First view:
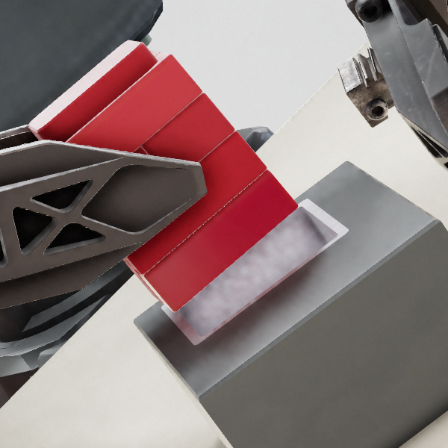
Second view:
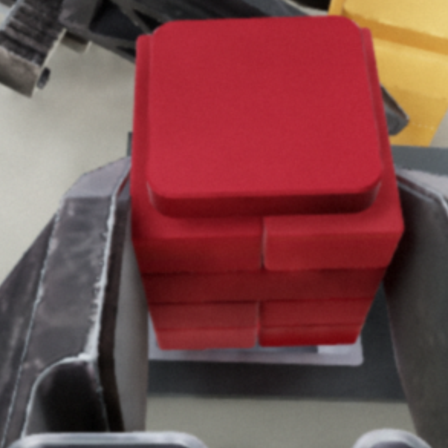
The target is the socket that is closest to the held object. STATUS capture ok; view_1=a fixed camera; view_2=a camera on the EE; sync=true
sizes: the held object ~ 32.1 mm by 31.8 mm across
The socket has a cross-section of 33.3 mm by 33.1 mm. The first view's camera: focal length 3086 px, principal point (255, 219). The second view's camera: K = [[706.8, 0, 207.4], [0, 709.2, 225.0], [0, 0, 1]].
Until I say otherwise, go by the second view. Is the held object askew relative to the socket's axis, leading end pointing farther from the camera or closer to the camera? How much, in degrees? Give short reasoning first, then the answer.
Leading end at (252, 260)
30 mm back along its center line: (257, 161)
If it were straight, that would be at (280, 150)
The difference has a component of 15.4 px closer to the camera
At about 5.73 px/mm, that's 15.4 / 5.73 = 2.7 mm
Its upper end leans asin(2.7 / 30) = 5° that way, so its leading end points farther from the camera
Answer: 5° farther
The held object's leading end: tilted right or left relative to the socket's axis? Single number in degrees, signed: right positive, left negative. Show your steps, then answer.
Leading end at (252, 260)
30 mm back along its center line: (257, 161)
If it were straight, that would be at (280, 150)
The difference has a component of 19.9 px left
At about 7.36 px/mm, that's 19.9 / 7.36 = 2.7 mm
Its upper end leans asin(2.7 / 30) = 5° that way, so its leading end points right
Answer: +5
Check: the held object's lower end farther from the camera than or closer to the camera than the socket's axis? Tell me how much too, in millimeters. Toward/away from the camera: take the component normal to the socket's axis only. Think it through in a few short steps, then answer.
The second view: leading end at (252, 260), socket at (250, 265)
The first view: leading end at (225, 252), socket at (252, 269)
Let g be the gap along the axis, d the offset away from the second view's camera, and s the offset to the right in the second view
s ≈ 0.2 mm
In the second view it looks 1.0 mm out along the axis: 0.51 g + 0.86 d = 1.0
In the first view it looks 5.9 mm out along the axis: 0.96 g - 0.05 d - 0.27 s = 5.9
Solving: g = 6.1 mm, d = -2.4 mm
Answer: 2.4 mm closer
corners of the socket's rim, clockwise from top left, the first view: (170, 303), (300, 205), (339, 234), (201, 337)
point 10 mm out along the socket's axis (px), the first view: (223, 230)
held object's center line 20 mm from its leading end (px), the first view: (160, 175)
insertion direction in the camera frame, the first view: [0.56, 0.78, 0.26]
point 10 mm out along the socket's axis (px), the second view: (257, 236)
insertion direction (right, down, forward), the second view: [-0.08, 0.54, 0.84]
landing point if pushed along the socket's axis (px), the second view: (248, 277)
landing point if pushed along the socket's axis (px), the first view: (242, 276)
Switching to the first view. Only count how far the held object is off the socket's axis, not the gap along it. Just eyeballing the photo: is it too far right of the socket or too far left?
It's too far left.
